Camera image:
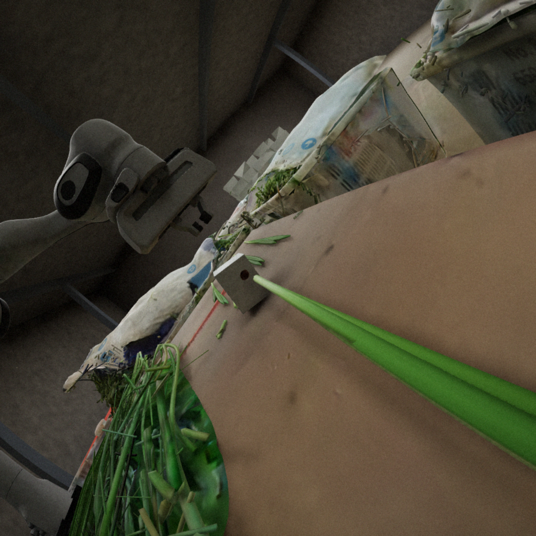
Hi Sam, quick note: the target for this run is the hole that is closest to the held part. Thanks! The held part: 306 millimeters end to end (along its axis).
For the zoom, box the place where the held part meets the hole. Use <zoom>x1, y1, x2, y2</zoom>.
<zoom>200, 230, 300, 330</zoom>
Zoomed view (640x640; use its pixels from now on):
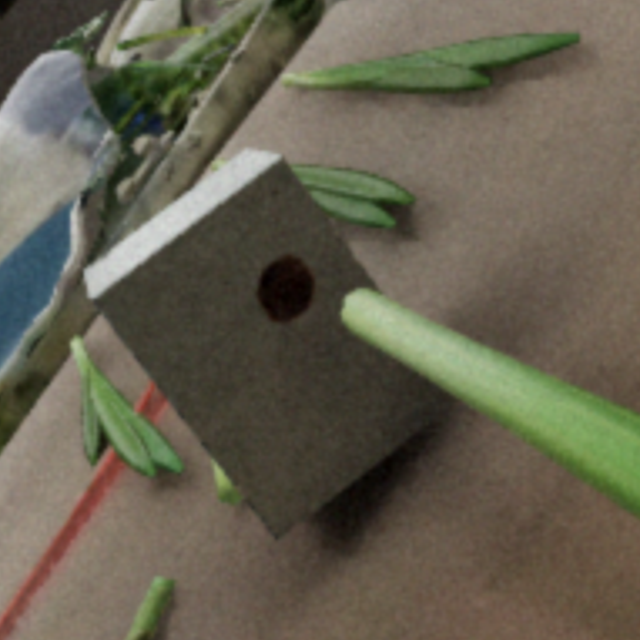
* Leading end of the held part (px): [359, 309]
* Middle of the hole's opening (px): [285, 289]
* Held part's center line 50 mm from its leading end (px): [494, 386]
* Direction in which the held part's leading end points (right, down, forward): [-0.24, -0.08, 0.97]
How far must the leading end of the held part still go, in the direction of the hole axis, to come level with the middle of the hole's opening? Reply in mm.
Hard to tell when looking along the axis: about 6 to 26 mm. A look from the side would settle it.
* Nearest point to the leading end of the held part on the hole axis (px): [304, 302]
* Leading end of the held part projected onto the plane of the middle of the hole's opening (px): [336, 295]
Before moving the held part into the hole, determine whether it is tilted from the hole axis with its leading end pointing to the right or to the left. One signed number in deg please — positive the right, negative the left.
-1.1
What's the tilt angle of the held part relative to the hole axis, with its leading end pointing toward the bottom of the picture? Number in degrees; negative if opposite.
0.0
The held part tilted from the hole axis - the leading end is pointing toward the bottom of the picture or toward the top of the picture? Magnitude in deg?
0.0°
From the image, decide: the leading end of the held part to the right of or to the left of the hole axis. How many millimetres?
Right, 5.6 mm
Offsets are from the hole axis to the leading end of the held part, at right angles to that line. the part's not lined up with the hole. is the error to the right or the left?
to the right
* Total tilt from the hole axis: 1.1°
